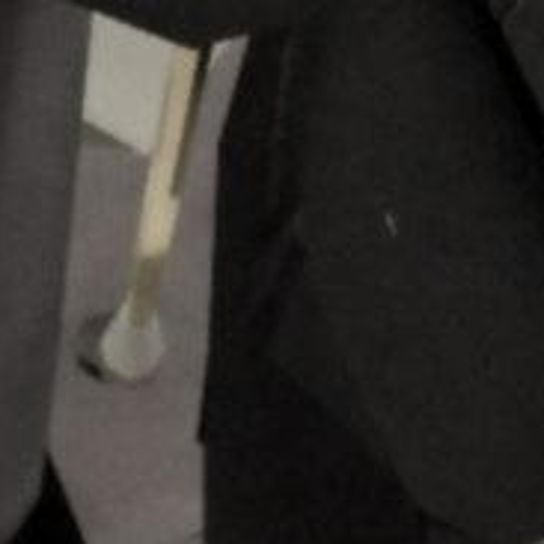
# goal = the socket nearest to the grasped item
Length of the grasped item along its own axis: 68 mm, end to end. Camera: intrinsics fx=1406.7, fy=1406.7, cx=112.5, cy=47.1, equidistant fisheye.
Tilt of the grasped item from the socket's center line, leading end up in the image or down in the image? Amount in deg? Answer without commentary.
Down, 10.2°
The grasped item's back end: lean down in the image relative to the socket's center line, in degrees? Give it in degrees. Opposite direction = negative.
-10.2
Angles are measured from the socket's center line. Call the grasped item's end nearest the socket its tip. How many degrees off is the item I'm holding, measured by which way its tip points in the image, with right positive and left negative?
4.9°
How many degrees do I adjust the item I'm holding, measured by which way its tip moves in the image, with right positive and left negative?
-4.9°
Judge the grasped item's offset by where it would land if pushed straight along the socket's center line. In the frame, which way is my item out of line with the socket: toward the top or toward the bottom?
bottom
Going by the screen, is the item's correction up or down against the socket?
The correction is up on the screen.
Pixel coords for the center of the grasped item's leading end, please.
(127, 368)
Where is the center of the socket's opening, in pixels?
(109, 347)
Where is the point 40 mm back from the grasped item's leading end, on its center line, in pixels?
(174, 138)
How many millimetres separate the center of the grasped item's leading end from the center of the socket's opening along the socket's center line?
Can't tell exactly when looking along the axis: about 17 to 31 mm. A side view would settle it.
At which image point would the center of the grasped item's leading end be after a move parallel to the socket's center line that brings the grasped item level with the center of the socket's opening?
(96, 396)
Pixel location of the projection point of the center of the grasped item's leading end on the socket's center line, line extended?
(141, 311)
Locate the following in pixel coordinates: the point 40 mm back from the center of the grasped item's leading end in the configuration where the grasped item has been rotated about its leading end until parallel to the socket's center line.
(242, 263)
